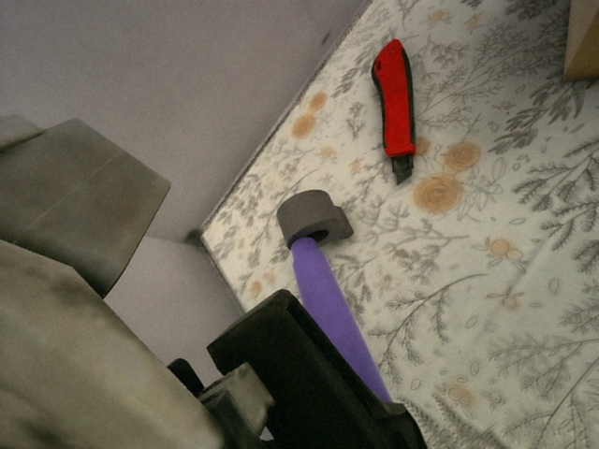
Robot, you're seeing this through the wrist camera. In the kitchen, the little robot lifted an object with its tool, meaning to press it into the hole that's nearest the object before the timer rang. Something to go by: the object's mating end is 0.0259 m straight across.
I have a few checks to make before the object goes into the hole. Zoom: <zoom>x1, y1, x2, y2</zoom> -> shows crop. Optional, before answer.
<zoom>250, 190, 380, 320</zoom>
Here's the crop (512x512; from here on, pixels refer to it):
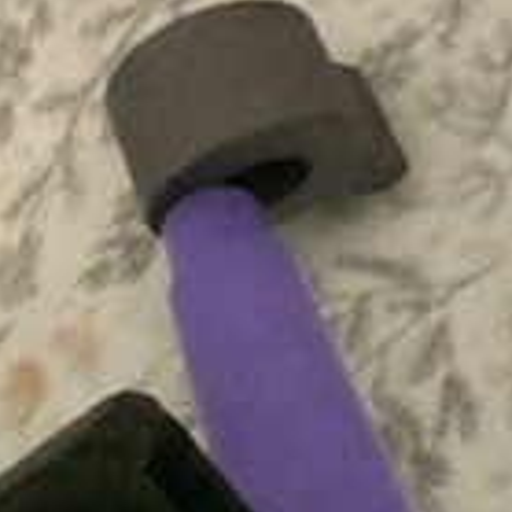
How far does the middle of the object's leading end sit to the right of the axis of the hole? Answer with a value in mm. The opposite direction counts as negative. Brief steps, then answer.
Leading end at x=211, y=222, hole at x=260, y=187
Gap along the axis ≈ 5.0 mm
Pushed straight in, it lands at x=204, y=204
Its miss has a component of 58.3 px left
Scale that way ≈ 4.11 px/mm
Offset = 58.3 / 4.11 = 14.2 mm
=> -14.2
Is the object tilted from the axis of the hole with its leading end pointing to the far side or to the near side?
far side
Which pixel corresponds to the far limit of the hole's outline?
x=266, y=207
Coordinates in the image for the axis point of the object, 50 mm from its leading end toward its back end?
x=273, y=395
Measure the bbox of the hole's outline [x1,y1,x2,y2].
[208, 156, 310, 215]
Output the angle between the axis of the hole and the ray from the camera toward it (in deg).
66°
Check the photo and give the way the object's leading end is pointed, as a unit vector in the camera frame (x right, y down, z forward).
[-0.24, -0.62, 0.75]
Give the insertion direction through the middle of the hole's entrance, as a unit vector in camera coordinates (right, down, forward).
[-0.32, -0.82, 0.47]
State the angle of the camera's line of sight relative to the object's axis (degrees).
47°
